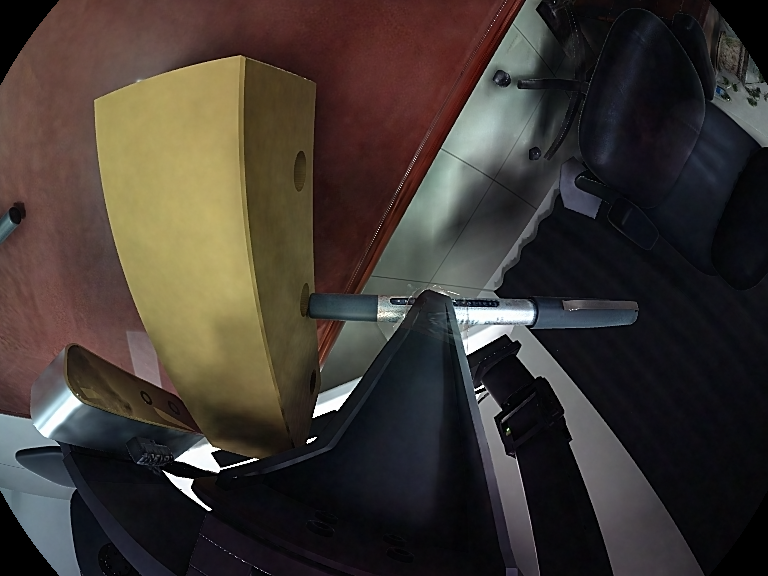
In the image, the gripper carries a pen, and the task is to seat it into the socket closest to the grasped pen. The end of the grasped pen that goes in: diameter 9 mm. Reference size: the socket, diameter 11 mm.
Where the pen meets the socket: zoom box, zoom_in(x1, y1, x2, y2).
zoom_in(270, 240, 400, 370)
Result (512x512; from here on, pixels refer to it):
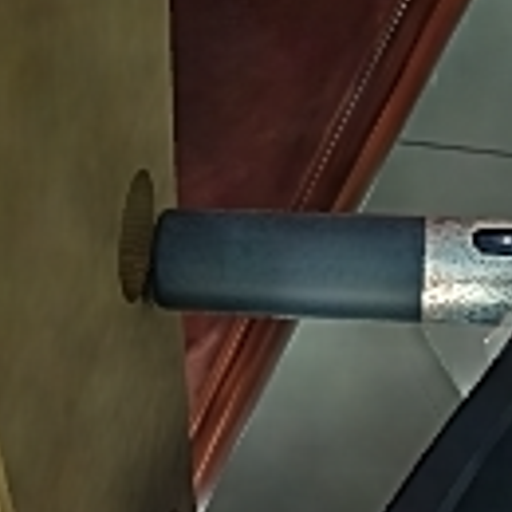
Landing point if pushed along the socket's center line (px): [146, 257]

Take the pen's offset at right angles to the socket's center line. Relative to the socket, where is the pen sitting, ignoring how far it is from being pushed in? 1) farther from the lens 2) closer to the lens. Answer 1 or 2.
1

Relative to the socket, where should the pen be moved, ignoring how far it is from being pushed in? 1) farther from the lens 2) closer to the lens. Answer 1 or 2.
2
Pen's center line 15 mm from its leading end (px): [335, 266]
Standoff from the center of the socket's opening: 0.0011 m

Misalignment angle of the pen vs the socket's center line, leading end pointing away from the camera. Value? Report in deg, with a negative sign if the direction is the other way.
-2
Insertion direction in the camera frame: [-1.00, -0.10, -0.01]
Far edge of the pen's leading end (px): [168, 259]
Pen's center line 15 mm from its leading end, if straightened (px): [334, 276]

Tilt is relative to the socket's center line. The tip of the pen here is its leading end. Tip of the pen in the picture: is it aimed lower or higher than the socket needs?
lower

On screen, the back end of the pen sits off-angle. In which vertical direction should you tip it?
Down
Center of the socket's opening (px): [137, 235]
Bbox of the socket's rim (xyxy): [118, 168, 154, 303]
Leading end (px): [158, 258]
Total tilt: 4°
